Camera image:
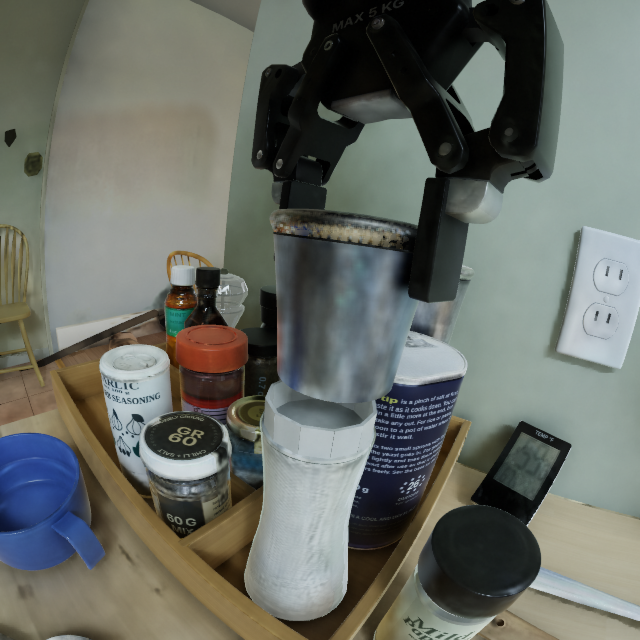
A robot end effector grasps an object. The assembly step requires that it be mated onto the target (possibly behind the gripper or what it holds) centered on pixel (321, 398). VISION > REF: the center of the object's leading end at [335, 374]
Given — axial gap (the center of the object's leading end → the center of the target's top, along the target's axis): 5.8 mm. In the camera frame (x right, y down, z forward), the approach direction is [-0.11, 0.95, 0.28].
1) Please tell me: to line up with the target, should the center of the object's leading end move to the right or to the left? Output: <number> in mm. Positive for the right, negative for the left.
-3.9

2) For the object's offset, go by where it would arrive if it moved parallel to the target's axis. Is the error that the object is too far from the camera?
Yes
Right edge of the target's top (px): [377, 405]
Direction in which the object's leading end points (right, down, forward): [-0.12, 0.96, 0.26]
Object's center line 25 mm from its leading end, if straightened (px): [343, 316]
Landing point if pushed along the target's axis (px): [333, 386]
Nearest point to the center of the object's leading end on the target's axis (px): [323, 385]
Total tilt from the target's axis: 1°
